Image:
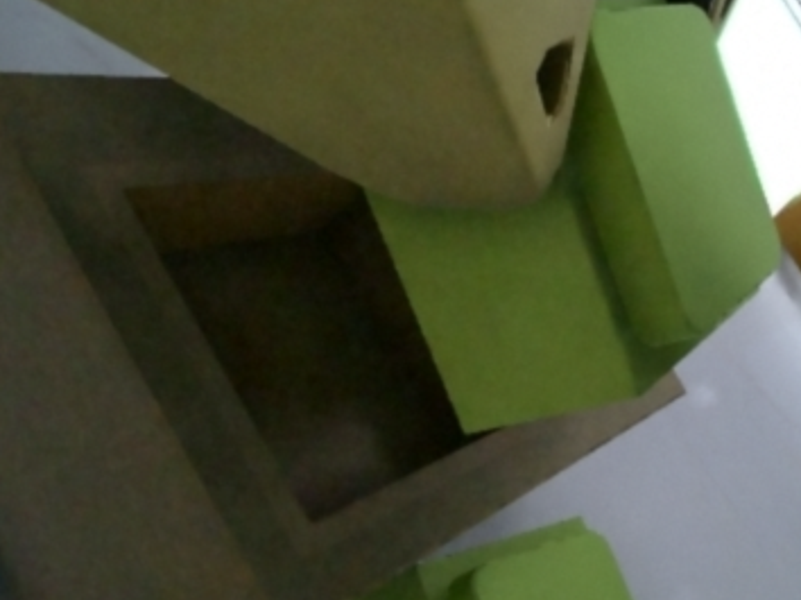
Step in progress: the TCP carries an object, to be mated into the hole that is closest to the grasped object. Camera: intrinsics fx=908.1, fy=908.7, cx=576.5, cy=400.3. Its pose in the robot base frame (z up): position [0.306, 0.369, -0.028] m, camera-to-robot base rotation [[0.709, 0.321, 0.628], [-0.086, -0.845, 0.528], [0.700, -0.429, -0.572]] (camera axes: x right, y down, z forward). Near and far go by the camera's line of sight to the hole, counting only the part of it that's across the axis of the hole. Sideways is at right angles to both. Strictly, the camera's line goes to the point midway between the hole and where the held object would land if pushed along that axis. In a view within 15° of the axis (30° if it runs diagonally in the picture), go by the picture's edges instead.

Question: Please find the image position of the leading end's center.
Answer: (494, 232)
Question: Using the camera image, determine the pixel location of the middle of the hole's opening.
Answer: (352, 318)
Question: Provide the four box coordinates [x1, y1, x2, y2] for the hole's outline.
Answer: [119, 167, 527, 524]
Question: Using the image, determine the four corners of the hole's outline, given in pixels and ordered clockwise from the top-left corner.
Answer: (119, 188), (384, 167), (527, 415), (310, 524)
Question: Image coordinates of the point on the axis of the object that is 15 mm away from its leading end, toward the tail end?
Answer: (616, 187)
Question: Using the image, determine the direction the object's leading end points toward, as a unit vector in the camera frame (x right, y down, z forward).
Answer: [-0.81, 0.17, 0.56]
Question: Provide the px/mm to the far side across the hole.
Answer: 7.0
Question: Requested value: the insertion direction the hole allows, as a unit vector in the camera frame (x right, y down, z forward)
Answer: [-0.70, 0.43, 0.57]
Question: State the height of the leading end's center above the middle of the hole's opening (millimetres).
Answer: 11.1 mm
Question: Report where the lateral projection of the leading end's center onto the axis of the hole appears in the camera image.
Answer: (420, 259)
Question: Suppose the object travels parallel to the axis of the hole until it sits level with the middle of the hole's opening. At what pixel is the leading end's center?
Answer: (428, 286)
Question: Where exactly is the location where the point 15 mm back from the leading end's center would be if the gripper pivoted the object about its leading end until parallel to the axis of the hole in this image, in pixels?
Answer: (598, 145)
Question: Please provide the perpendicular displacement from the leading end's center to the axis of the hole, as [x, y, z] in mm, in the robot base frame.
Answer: [-9.1, -8.7, 0.0]
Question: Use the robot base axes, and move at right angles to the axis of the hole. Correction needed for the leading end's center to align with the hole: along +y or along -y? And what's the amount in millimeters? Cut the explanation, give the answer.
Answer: -y, 8.7 mm
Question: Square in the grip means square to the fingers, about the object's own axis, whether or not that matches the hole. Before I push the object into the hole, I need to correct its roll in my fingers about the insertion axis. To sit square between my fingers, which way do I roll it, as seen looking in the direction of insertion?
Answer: Counterclockwise
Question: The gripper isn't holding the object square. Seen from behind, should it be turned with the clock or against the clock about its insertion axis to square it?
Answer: It should be turned against the clock.
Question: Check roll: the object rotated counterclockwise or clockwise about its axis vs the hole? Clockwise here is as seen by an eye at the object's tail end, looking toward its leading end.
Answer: counterclockwise
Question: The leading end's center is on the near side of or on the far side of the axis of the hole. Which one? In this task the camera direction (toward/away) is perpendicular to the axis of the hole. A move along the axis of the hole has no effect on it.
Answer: far side
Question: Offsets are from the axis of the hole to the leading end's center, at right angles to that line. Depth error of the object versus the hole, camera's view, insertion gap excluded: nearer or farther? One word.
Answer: farther
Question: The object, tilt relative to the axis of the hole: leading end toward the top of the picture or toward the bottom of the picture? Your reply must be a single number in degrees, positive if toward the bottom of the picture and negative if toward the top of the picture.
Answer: -15.3
